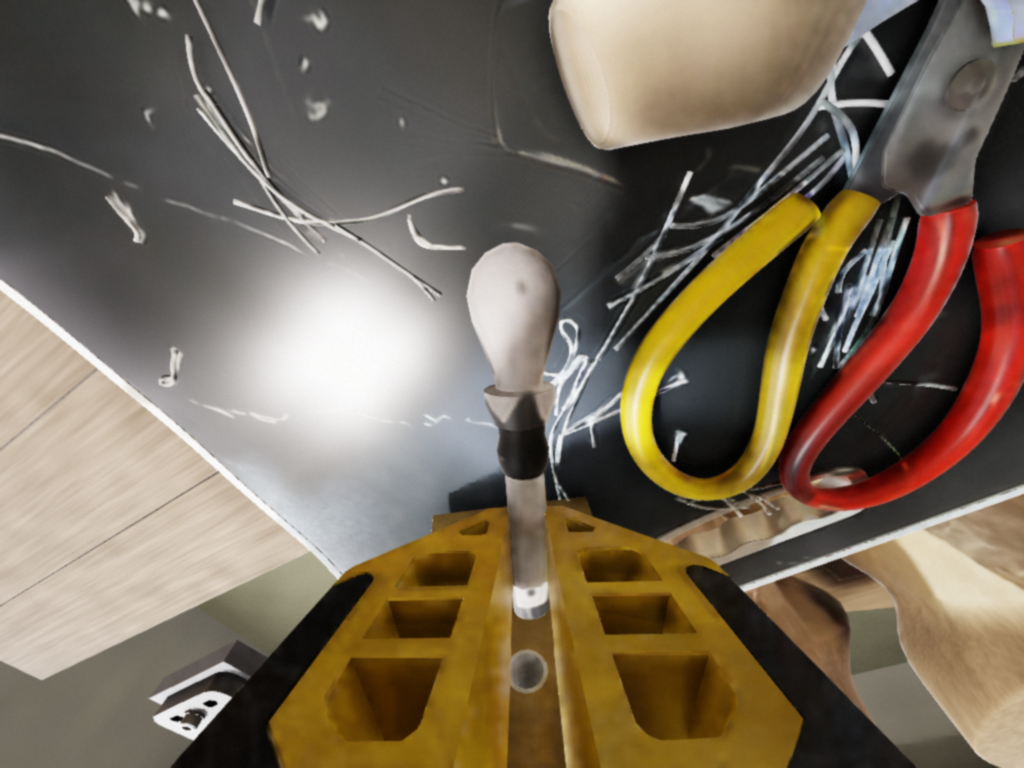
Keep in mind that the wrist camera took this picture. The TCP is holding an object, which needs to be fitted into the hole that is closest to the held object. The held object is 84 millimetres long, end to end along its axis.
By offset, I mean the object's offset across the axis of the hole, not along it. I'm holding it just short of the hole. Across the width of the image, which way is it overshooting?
To the right.
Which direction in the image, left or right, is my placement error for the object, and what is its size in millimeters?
Right, 2.5 mm
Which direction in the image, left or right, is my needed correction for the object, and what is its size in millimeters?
Left, 2.5 mm
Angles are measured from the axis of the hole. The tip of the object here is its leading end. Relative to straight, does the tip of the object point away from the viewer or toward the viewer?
toward
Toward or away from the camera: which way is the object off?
Toward the camera
